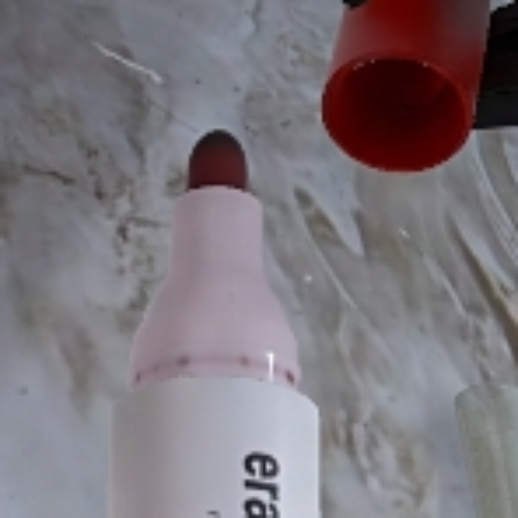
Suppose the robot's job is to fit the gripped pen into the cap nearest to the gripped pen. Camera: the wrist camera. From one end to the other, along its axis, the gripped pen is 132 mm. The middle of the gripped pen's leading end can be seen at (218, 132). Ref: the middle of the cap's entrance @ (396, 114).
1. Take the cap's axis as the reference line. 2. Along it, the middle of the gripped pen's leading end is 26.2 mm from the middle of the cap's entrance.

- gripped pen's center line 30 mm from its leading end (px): (213, 456)
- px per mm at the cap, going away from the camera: 7.9
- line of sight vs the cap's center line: 28.8°
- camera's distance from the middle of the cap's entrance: 12.9 cm
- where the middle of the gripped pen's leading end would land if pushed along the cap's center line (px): (269, 13)
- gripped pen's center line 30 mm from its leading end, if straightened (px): (132, 354)
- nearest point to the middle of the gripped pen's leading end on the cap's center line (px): (370, 248)

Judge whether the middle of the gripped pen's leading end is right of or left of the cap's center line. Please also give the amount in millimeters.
left, 14.9 mm

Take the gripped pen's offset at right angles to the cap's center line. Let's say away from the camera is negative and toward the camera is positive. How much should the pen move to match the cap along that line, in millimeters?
-8.2 mm

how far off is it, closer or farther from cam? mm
closer, 8.2 mm

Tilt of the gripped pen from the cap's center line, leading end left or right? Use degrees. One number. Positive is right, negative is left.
-12.8

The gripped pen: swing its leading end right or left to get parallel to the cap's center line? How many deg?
right, 12.8°

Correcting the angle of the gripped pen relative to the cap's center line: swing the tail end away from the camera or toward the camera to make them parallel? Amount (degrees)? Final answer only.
toward, 22.9°

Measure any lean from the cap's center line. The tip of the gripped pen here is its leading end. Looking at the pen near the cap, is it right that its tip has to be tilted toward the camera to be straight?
No
